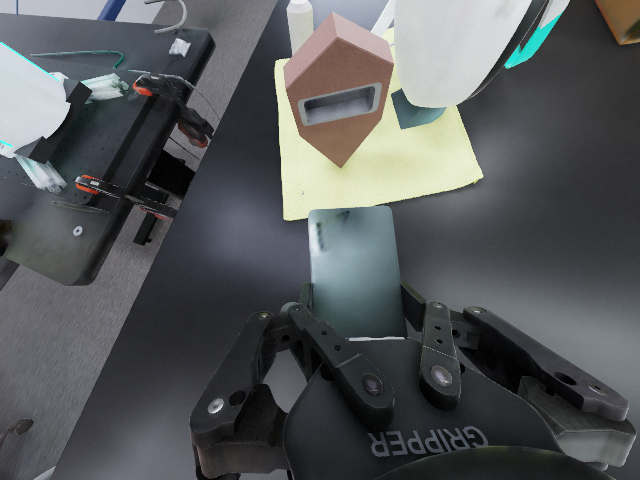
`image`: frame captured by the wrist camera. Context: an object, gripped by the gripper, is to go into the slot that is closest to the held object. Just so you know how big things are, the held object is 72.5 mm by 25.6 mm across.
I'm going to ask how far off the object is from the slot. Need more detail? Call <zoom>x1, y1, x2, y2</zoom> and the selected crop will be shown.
<zoom>190, 0, 550, 360</zoom>
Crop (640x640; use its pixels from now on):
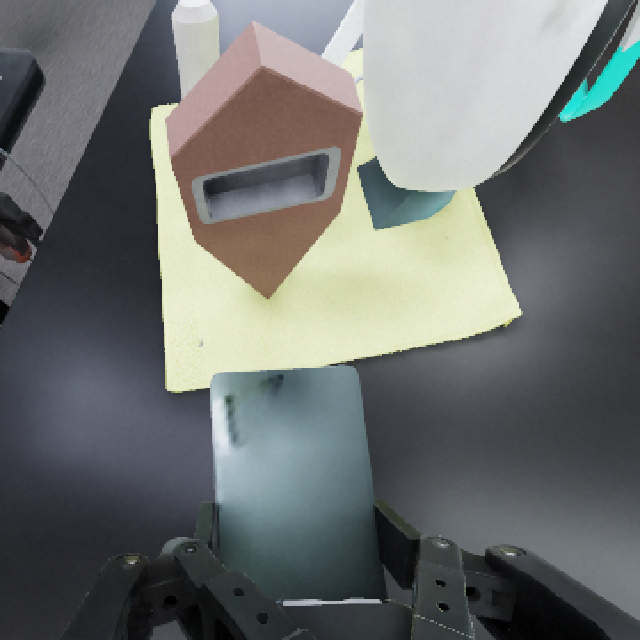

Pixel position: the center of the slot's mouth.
(265, 189)

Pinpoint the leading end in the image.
(280, 374)

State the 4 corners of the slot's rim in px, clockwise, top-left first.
(200, 180), (330, 151), (323, 196), (209, 220)

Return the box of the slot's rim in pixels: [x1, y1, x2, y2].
[200, 151, 330, 220]

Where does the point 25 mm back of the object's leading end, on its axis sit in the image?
(284, 422)

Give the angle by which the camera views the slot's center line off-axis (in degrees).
42

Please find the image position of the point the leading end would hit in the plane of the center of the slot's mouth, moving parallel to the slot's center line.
(247, 179)

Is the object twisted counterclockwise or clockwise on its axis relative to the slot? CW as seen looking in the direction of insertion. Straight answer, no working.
Clockwise

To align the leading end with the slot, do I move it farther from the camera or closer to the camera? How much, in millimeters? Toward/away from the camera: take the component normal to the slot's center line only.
9.6 mm farther

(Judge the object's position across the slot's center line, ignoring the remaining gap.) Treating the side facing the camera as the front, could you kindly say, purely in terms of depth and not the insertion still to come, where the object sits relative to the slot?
In front of it

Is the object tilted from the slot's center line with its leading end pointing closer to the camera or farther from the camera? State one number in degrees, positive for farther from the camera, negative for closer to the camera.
-3

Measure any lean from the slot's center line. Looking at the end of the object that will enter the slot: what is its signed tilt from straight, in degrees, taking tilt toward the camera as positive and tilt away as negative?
3°

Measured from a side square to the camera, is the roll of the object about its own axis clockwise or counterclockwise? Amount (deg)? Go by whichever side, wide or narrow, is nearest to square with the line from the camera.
11 degrees clockwise
